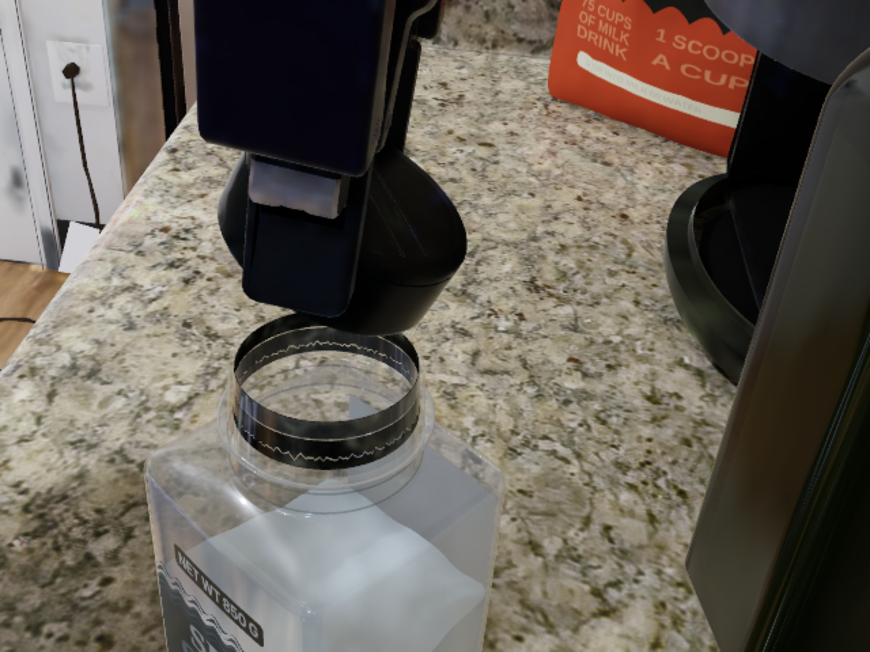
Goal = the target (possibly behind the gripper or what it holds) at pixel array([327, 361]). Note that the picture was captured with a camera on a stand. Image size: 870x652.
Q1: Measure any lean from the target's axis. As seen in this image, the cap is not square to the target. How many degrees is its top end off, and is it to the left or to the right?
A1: 26 degrees, to the right

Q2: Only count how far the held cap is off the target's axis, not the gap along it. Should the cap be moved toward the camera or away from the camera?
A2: toward the camera

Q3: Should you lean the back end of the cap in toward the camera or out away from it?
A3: away

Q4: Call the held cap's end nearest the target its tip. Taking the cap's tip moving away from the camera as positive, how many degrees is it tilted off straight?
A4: 6°

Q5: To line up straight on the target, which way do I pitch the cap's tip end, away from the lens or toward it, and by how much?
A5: Toward the lens, 6°
